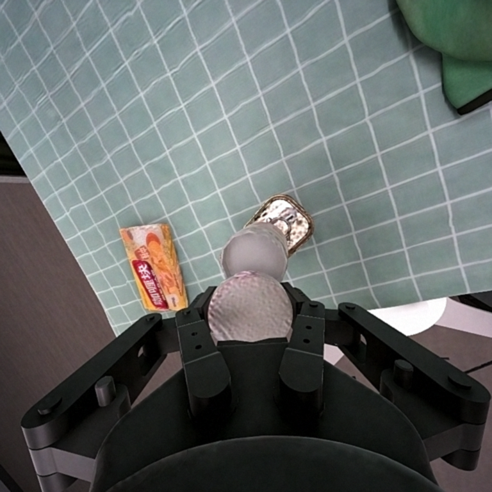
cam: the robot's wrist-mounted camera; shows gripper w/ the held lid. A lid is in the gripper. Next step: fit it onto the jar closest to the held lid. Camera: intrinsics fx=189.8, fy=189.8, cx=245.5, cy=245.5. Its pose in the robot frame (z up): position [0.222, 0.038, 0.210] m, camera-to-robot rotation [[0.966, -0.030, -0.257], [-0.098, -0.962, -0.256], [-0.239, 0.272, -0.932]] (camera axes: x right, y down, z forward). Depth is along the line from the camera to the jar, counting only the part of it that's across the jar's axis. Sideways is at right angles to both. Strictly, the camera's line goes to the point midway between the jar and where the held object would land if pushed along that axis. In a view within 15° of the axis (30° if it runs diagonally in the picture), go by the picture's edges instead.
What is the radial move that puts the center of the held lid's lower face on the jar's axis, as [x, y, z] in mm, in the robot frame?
[1.2, 27.7, 0.0]
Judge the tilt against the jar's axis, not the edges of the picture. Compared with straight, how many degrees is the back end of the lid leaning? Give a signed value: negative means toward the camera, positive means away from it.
-11°
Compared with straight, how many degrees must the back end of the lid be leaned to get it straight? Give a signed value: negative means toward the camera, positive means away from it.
+11°
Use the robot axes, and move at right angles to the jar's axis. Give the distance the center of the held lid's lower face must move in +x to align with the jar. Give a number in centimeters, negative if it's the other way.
0.12
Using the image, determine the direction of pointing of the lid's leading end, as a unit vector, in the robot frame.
[-0.26, -0.08, -0.96]
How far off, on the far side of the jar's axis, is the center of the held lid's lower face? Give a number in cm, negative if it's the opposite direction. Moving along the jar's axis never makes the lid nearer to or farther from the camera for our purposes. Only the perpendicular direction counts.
2.51
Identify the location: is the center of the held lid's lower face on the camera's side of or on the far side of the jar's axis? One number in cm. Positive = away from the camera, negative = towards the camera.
2.51
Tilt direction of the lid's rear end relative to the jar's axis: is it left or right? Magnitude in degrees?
11 deg right
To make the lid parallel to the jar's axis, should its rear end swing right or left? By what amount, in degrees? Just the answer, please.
11 deg left
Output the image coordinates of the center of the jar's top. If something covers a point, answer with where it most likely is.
[251, 264]
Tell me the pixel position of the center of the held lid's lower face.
[249, 308]
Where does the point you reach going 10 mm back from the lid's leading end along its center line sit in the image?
[250, 316]
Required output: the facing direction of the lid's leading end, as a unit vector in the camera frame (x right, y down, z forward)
[-0.01, -0.18, 0.98]
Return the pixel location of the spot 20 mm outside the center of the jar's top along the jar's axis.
[245, 275]
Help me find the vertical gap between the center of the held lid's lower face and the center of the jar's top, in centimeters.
1.31
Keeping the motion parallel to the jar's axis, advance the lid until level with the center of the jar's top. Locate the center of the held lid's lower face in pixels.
[253, 298]
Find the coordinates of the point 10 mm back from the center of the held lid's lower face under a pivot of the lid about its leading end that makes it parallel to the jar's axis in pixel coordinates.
[246, 317]
